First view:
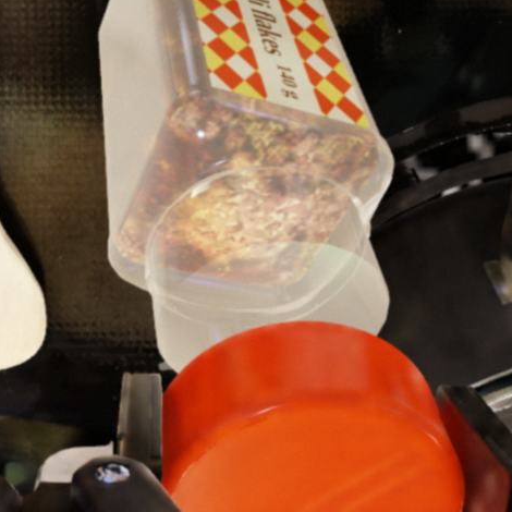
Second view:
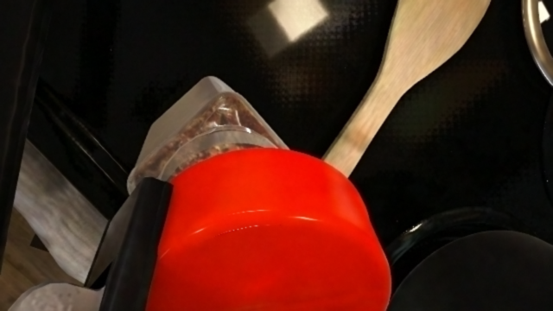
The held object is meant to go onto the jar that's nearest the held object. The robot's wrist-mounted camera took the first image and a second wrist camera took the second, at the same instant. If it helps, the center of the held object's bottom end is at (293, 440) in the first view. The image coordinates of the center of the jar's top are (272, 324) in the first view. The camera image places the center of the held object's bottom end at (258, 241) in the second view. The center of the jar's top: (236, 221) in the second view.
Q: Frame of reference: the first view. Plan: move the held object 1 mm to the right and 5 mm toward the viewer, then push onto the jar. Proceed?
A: Not yet. Tilt the held object's back end 19° away from the viewer, pivoting on its leading end. Then make that move, and slide it straight on.
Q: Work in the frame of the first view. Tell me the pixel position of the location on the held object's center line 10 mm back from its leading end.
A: (300, 475)
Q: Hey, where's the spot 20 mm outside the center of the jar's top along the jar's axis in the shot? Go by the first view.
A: (291, 402)
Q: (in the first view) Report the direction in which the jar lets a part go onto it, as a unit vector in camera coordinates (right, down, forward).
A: [-0.11, -0.71, 0.69]
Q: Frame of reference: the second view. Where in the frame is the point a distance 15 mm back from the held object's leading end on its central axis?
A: (263, 288)
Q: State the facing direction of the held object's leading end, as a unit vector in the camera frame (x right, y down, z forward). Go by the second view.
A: [-0.12, -0.53, 0.84]
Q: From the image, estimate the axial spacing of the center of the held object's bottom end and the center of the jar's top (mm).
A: 25
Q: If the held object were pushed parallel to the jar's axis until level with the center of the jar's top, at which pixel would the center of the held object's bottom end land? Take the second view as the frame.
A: (244, 207)
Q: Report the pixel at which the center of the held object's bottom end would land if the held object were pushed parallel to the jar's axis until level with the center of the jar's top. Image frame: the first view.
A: (270, 340)
